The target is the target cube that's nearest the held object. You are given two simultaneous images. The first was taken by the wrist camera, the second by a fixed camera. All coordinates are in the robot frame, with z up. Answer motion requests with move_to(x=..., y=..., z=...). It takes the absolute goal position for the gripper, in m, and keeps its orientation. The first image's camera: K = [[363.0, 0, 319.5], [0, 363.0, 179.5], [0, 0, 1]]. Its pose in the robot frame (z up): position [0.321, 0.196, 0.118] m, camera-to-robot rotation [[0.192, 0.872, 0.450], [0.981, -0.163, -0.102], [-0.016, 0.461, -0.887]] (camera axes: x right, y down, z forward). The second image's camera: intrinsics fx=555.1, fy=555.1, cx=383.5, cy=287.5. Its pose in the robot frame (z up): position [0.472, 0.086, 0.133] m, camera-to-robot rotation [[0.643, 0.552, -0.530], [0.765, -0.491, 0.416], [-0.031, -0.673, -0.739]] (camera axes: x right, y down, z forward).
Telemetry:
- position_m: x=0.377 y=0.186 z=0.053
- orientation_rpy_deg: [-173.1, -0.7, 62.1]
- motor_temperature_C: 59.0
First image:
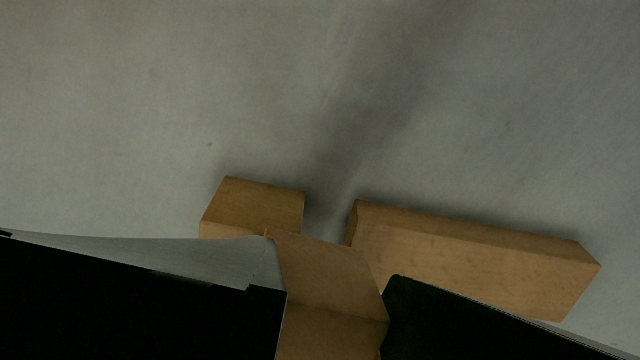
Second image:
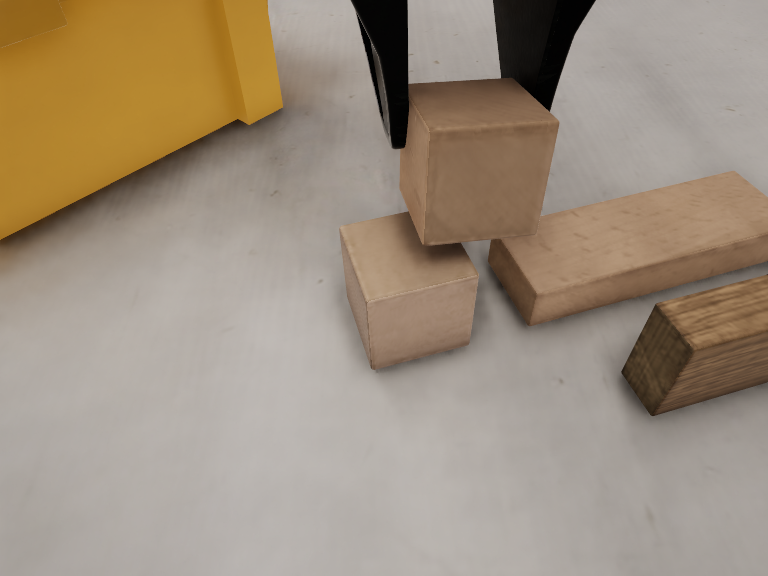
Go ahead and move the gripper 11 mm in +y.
move_to(x=0.377, y=0.197, z=0.053)
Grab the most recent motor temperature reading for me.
59.0 C
